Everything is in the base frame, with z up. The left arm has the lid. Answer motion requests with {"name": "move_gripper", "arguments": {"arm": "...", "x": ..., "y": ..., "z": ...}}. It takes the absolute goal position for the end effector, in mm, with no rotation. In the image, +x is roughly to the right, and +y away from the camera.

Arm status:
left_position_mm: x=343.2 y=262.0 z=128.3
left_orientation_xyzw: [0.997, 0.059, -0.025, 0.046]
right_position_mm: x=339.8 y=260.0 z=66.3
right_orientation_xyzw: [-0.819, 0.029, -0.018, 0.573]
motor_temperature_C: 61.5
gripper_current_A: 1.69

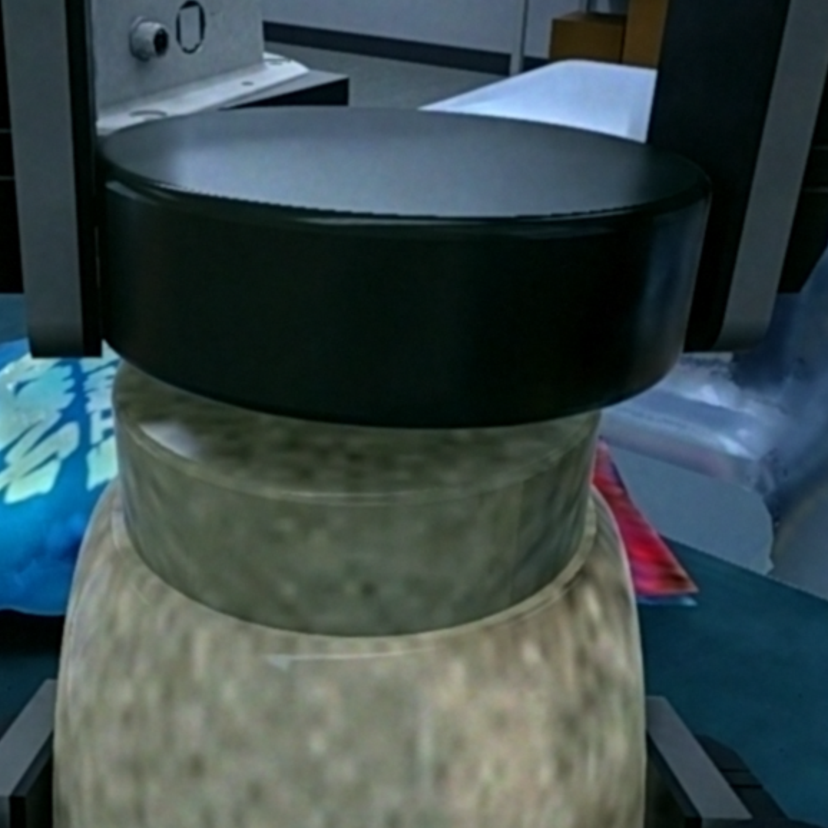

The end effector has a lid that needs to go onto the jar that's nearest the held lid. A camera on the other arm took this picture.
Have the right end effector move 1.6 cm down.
{"name": "move_gripper", "arguments": {"arm": "right", "x": 339.8, "y": 260.0, "z": 50.3}}
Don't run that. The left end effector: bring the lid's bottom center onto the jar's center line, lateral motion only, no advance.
{"name": "move_gripper", "arguments": {"arm": "left", "x": 340.4, "y": 265.9, "z": 128.3}}
